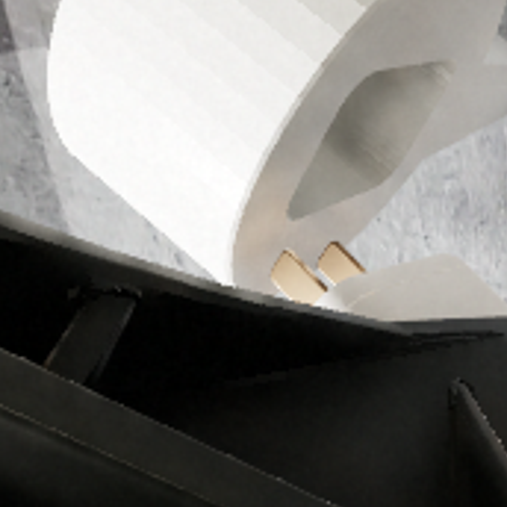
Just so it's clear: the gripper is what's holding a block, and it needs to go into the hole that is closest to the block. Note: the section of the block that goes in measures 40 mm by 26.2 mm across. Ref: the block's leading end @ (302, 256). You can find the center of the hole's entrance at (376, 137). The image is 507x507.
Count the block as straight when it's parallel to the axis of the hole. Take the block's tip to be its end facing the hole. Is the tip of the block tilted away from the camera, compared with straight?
Yes

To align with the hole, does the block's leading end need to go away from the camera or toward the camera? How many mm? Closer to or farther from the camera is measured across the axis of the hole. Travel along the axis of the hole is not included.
away, 7.4 mm

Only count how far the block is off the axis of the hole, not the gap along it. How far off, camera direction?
7.4 mm too close to the camera.

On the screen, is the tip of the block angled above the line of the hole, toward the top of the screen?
Yes

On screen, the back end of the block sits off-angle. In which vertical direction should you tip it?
Up

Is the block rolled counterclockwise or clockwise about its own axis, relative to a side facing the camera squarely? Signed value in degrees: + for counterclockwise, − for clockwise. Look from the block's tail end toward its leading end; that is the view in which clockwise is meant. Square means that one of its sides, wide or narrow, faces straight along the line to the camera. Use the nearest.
32
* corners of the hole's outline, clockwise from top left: (357, 73), (466, 56), (389, 181), (274, 228)
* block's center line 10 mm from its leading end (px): (341, 297)
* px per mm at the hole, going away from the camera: 1.8
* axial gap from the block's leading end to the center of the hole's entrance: 4.9 mm
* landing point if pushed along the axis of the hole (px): (280, 237)
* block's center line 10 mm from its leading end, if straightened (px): (347, 294)
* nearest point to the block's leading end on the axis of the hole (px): (398, 154)
